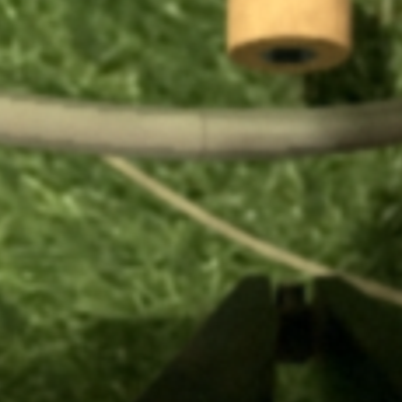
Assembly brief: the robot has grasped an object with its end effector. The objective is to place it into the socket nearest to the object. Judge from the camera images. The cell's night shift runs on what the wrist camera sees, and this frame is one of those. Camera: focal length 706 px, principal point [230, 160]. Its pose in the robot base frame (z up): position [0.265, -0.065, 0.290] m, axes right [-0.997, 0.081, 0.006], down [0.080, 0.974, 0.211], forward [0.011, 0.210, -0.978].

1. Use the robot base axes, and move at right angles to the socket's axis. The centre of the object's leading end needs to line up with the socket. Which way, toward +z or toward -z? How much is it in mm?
+z, 3.8 mm

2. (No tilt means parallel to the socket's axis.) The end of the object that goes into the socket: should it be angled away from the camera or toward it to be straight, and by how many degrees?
Away from the camera, 15°

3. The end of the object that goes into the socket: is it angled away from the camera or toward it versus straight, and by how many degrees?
Toward the camera, 15°

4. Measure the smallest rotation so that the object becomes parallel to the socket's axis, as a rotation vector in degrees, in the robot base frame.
[15, -1, 0]

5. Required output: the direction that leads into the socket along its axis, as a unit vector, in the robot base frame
[-0.09, -0.93, -0.36]

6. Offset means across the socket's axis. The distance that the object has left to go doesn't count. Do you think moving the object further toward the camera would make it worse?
No

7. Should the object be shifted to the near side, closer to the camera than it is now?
Yes

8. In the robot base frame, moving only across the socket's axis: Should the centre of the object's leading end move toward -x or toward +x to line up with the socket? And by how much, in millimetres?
+x, 0.6 mm
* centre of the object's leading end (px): [291, 282]
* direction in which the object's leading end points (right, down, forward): [0.01, -0.99, -0.12]
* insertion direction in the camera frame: [0.01, -0.99, 0.15]
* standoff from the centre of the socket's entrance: 34.6 mm
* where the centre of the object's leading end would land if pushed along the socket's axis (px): [291, 63]
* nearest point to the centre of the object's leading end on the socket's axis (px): [288, 283]
